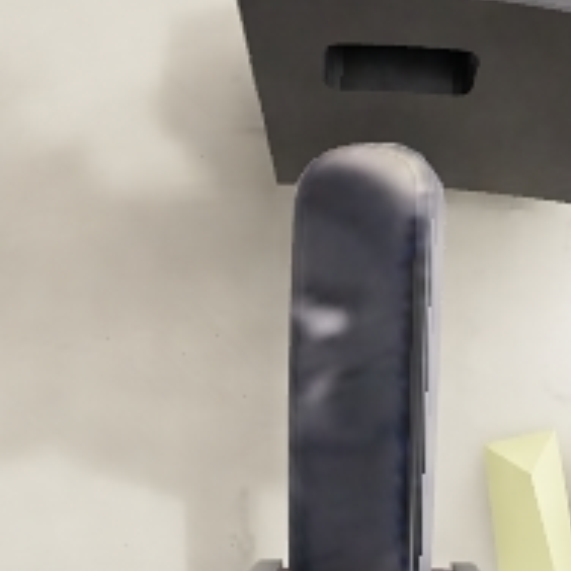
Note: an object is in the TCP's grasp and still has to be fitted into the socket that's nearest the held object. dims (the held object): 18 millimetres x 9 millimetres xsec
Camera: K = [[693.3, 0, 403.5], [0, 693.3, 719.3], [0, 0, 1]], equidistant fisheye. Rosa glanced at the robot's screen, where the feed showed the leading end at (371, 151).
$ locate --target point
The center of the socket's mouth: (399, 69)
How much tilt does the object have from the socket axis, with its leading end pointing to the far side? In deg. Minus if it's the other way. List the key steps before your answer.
If it were straight, the object would be seen about 56° from end-on
It's seen about 68° from end-on
Its rear end leans 68 - 56 = 12° to the far side, so its leading end points to the near side
Final answer: -12
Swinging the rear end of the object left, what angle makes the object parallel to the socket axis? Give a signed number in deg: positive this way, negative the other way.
1
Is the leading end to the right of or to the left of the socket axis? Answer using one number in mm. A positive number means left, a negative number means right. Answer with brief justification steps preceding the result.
Leading end at (371, 151), socket at (399, 69)
Gap along the axis ≈ 12.3 mm
Pushed straight in, it lands at (376, 83)
Its miss has a component of 22.4 px left
Scale that way ≈ 7.81 px/mm
Offset = 22.4 / 7.81 = 2.9 mm
Final answer: 2.9
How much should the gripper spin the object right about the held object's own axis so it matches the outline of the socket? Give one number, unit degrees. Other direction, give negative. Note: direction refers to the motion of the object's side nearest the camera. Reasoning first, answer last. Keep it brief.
Across its leading end, its midline runs from (325, 155) to (419, 148)
Matched to the socket, that would run from (322, 151) to (420, 153)
So it's rolled about 17° left
Final answer: 17
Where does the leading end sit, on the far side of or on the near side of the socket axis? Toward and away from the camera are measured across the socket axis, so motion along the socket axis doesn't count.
far side
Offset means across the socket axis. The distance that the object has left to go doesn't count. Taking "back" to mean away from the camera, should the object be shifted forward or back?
forward
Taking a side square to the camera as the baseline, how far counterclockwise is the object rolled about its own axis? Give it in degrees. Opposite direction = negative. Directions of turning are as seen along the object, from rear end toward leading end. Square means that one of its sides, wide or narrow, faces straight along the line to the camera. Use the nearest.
17
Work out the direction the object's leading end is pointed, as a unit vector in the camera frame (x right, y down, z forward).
[0.03, -0.91, -0.42]
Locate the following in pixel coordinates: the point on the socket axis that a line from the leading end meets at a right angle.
(396, 138)
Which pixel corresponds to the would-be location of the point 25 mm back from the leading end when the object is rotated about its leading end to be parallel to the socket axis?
(363, 321)
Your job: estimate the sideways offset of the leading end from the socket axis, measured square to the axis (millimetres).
4.5
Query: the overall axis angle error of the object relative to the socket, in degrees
12
